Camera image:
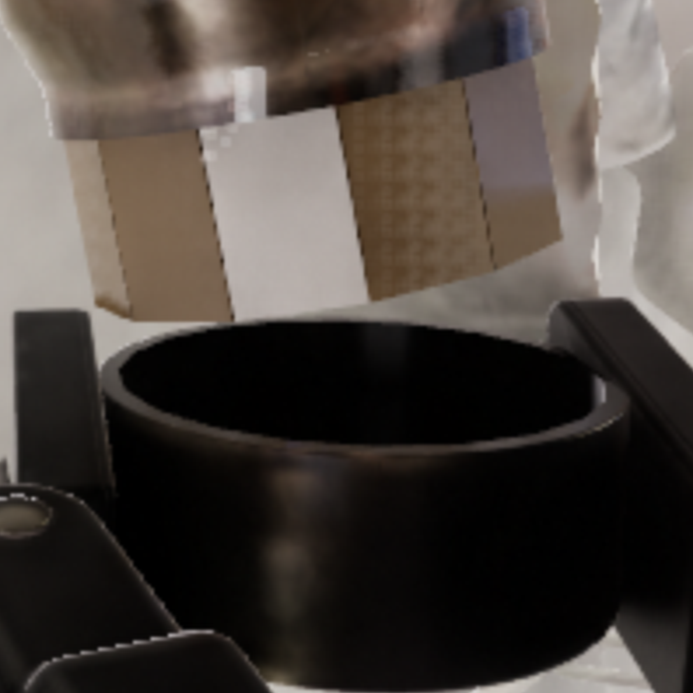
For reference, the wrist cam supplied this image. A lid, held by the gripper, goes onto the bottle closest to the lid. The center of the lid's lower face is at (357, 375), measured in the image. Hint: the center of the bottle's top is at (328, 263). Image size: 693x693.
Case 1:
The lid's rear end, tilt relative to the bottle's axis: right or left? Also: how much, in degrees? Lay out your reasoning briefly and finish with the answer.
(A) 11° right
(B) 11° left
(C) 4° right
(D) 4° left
Leading end at (357, 375)
10 mm back along its center line: (354, 489)
If it were straight, that would be at (377, 489)
The difference has a component of 22.8 px left
At about 11.9 px/mm, that's 22.8 / 11.9 = 1.9 mm
Its rear end leans asin(1.9 / 10) = 11° that way, so its leading end points right
=> B
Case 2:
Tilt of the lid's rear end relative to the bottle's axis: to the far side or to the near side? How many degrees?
Far side, 2°
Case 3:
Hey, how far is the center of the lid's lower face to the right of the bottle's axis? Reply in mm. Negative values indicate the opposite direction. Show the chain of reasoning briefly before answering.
Leading end at (357, 375), bottle at (328, 263)
Gap along the axis ≈ 10.2 mm
Pushed straight on, it lands at (335, 257)
Its miss has a component of 8.1 px right
Scale that way ≈ 12.16 px/mm
Offset = 8.1 / 12.16 = 0.7 mm
=> 0.7
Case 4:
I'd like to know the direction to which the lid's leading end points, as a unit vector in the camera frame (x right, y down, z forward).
[-0.01, -0.99, -0.15]
